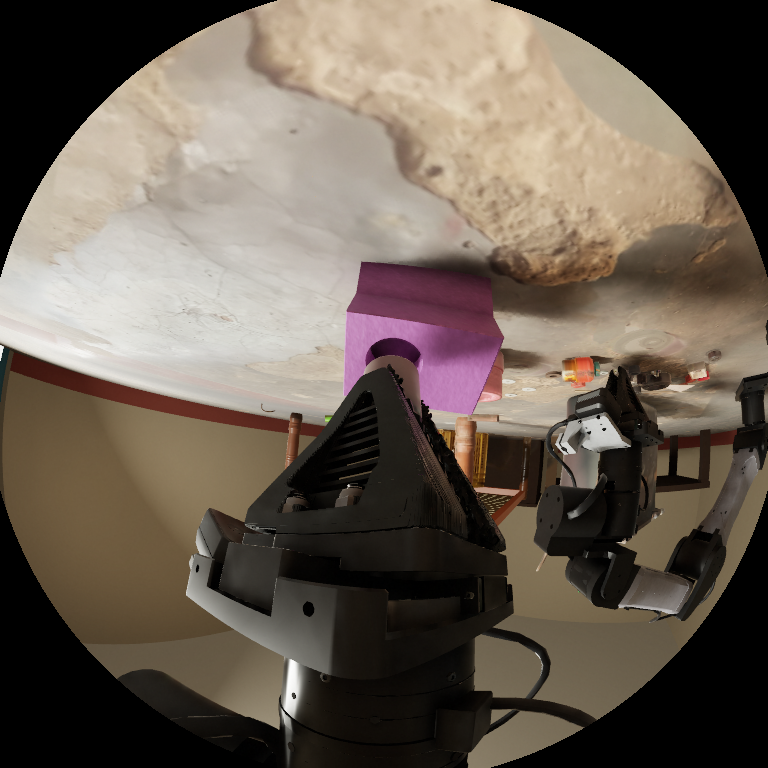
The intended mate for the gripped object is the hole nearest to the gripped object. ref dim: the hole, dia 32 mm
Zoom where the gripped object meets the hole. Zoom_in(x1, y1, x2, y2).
zoom_in(330, 310, 450, 430)
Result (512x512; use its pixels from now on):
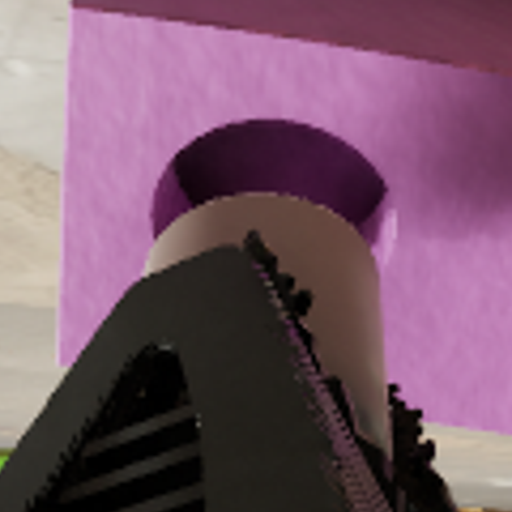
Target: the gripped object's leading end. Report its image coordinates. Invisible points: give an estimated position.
(261, 280)
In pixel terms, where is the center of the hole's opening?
(272, 226)
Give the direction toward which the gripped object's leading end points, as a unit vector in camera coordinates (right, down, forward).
[0.04, -0.71, 0.70]
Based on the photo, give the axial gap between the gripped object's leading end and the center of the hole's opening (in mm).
15.8 mm
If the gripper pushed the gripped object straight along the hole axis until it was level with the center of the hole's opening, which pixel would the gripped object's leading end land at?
(272, 206)
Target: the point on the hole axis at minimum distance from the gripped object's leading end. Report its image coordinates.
(262, 300)
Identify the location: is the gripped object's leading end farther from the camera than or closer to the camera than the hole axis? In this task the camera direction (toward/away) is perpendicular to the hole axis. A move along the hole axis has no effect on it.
Closer
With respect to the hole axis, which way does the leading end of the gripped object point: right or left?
Left
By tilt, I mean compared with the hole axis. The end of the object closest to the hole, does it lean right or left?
It leans left.
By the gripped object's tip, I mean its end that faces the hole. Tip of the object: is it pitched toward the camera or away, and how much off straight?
Toward, 6°
